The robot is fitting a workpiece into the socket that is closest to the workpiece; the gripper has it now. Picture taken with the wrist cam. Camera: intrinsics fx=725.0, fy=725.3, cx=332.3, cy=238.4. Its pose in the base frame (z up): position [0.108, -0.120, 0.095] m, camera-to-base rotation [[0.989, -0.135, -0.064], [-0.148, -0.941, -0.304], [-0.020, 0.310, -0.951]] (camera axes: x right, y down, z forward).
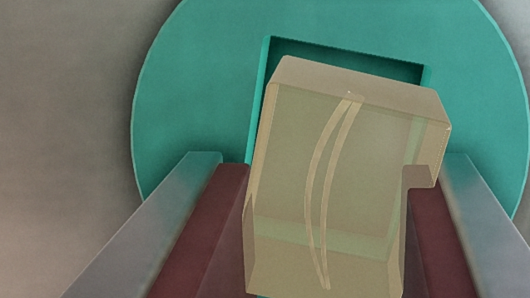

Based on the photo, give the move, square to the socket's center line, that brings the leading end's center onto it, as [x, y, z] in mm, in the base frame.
[-0.9, 0.7, 0.0]
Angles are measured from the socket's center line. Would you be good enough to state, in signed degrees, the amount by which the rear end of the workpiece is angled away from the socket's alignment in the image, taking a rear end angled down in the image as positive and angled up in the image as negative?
+6°
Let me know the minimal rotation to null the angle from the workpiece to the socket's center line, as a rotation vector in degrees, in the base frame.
[-6, 2, 0]
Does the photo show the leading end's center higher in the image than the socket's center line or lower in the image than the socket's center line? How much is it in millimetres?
lower, 0.6 mm
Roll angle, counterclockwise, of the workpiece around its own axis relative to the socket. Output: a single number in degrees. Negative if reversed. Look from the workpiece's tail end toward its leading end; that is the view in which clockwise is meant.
-2
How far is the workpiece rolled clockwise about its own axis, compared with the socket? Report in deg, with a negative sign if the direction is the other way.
2
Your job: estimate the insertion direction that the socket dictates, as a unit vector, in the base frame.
[0.00, 0.00, -1.00]
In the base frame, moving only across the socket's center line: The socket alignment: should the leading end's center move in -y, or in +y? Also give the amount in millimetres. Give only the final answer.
+y, 0.7 mm
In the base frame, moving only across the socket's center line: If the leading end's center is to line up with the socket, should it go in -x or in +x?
-x
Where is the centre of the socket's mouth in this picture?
(329, 152)
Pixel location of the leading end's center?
(338, 164)
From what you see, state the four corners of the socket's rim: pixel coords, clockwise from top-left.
(263, 33), (433, 66), (389, 260), (234, 232)
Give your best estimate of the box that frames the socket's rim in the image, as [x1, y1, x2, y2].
[234, 33, 433, 260]
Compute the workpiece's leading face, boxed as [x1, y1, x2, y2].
[247, 53, 437, 263]
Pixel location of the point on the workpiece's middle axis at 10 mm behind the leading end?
(335, 196)
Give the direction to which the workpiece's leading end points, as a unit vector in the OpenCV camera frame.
[0.03, -0.40, 0.91]
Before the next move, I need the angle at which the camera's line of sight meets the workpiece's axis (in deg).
18 deg
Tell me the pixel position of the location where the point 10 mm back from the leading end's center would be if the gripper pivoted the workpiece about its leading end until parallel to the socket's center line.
(337, 186)
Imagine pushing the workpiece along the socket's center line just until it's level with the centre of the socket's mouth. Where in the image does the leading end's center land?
(338, 157)
